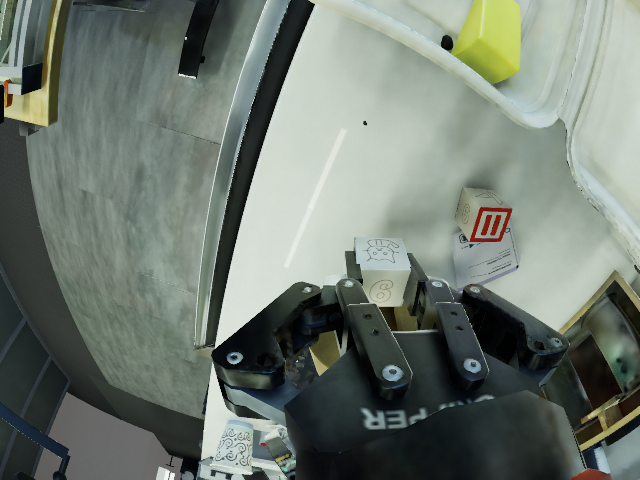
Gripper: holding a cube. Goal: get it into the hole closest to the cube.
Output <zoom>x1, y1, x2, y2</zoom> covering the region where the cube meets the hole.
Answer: <zoom>310, 230, 440, 360</zoom>
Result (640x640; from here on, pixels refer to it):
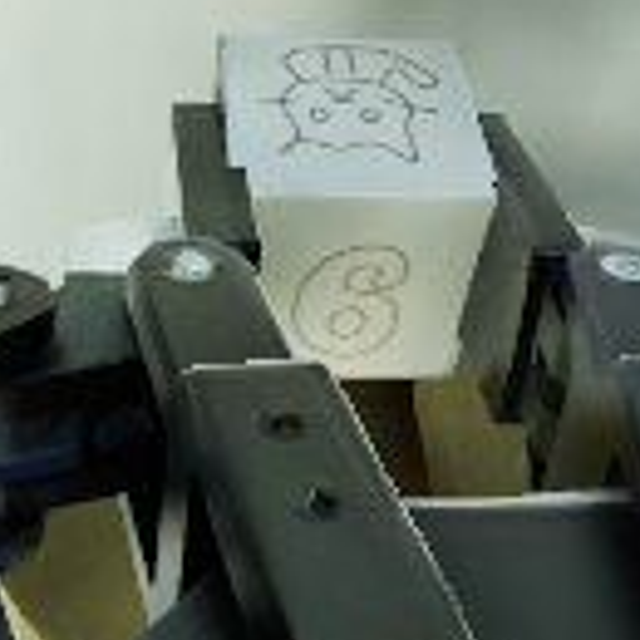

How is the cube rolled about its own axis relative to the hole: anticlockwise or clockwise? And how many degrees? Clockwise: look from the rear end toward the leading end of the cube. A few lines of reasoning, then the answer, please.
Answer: Across its leading end, its midline runs from (205, 290) to (433, 292)
Matched to the hole, that would run from (205, 292) to (433, 290)
So it's rolled about 2° clockwise
So: clockwise, 2°

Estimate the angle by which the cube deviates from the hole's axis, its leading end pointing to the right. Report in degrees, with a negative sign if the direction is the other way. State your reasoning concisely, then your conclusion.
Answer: Leading end at (321, 292)
20 mm back along its center line: (341, 173)
If it were straight, that would be at (318, 175)
The difference has a component of 23.7 px to the right
At about 8.34 px/mm, that's 23.7 / 8.34 = 2.8 mm
Its rear end leans asin(2.8 / 20) = 8° that way, so its leading end points to the left
So: -8

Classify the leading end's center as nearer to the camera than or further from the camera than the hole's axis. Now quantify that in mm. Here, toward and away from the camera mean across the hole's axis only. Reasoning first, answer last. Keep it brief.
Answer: Leading end at (321, 292), hole at (319, 428)
Gap along the axis ≈ 23.8 mm
Pushed straight in, it lands at (322, 408)
Its miss has a component of 20.0 px further from the camera
Scale that way ≈ 5.52 px/mm
Offset = 20.0 / 5.52 = 3.6 mm
So: further, 3.6 mm

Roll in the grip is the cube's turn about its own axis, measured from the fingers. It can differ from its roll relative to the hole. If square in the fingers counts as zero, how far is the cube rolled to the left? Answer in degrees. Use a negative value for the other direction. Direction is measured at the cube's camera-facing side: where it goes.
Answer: 1

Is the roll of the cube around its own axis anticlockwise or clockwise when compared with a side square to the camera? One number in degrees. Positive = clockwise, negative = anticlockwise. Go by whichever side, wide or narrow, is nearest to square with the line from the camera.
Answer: -13

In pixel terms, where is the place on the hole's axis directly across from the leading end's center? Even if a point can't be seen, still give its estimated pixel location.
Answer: (317, 312)
